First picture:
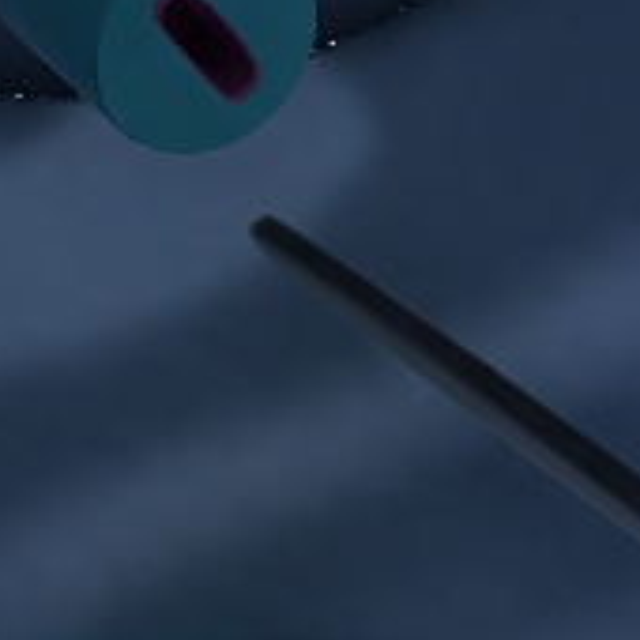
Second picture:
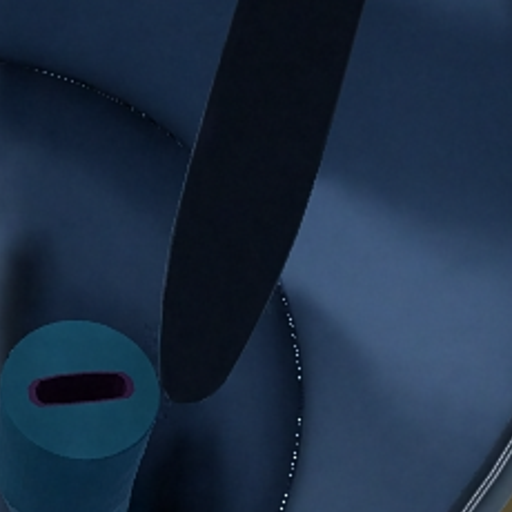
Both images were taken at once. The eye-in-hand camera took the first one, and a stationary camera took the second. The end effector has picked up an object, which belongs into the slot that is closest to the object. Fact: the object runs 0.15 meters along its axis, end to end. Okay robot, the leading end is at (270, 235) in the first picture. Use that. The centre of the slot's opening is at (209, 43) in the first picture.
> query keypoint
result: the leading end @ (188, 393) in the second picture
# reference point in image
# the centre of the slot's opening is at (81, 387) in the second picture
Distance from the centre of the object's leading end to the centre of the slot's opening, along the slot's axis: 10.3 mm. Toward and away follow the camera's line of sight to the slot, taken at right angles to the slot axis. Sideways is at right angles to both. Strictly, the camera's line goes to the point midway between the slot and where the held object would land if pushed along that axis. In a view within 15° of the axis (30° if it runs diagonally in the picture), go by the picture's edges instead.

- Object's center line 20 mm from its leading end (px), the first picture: (403, 332)
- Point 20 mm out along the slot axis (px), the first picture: (328, 143)
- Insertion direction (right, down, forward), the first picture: [-0.56, -0.37, 0.74]
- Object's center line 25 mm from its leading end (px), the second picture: (224, 266)
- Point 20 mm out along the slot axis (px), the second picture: (100, 304)
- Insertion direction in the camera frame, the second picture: [-0.23, 0.42, 0.88]
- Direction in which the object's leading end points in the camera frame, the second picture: [-0.19, 0.48, 0.86]
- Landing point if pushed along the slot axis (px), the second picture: (173, 431)
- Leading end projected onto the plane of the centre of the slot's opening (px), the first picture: (212, 181)
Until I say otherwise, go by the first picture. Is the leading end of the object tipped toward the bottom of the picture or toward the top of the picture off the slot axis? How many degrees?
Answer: 4° down
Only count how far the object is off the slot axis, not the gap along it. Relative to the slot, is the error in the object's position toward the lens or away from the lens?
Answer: Away from the lens
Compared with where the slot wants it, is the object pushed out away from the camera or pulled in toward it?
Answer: Pushed out
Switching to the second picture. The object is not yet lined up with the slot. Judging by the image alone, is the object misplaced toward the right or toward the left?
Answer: Toward the right
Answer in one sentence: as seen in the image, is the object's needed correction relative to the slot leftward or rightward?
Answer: Its needed correction is leftward.
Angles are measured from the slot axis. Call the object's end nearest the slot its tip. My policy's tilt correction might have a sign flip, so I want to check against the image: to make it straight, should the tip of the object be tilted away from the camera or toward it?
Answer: The tip should be tilted away from the camera.
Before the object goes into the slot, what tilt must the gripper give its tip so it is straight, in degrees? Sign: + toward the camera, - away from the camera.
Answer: -3°
